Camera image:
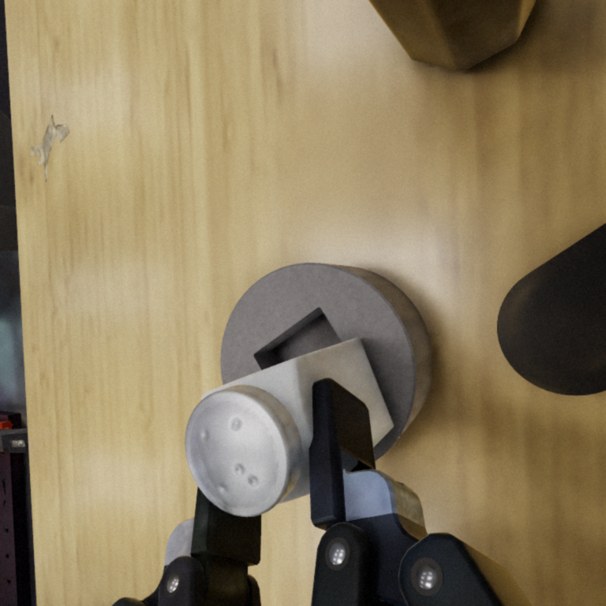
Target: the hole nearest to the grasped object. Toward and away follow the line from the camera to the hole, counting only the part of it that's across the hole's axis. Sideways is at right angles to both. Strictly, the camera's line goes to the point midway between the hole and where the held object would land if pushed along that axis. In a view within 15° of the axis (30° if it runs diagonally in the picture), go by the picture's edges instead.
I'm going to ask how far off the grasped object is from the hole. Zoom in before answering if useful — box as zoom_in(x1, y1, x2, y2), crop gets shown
zoom_in(190, 220, 490, 520)
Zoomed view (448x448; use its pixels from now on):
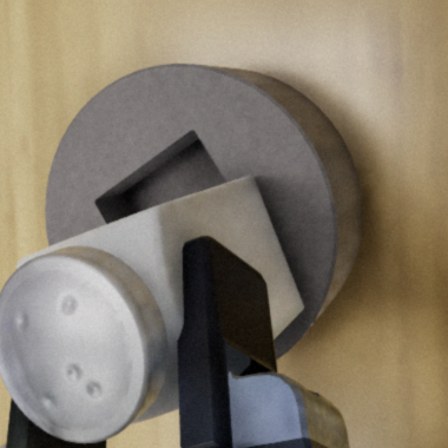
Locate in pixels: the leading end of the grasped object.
x=217, y=260
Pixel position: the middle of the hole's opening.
x=175, y=223
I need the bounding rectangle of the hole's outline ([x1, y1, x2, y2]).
[93, 128, 268, 315]
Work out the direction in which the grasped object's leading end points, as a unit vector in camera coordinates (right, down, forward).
[0.45, -0.05, 0.89]
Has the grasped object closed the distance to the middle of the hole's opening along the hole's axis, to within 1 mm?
Yes
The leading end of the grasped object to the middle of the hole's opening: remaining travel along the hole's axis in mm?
0.4 mm
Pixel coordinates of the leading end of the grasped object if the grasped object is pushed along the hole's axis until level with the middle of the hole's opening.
x=218, y=260
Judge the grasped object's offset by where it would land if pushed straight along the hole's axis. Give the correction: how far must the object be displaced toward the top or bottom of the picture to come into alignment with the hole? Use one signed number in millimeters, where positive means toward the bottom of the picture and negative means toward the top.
-12.8 mm
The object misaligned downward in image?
Yes
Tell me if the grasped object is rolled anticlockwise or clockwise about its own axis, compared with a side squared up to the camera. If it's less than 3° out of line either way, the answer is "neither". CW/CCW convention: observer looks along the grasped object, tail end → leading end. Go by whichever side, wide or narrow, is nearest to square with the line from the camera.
Clockwise
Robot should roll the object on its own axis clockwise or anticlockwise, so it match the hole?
anticlockwise
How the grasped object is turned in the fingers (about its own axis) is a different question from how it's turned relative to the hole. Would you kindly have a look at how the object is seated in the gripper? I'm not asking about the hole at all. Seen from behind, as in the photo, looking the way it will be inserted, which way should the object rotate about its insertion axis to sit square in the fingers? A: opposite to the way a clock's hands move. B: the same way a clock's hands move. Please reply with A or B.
A
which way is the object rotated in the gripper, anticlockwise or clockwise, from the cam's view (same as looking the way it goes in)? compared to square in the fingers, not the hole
clockwise
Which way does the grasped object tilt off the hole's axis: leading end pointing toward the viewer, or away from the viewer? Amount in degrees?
Toward, 1°
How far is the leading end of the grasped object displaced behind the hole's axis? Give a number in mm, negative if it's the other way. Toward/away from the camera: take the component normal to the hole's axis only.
-6.4
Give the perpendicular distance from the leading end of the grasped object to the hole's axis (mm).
14.3 mm
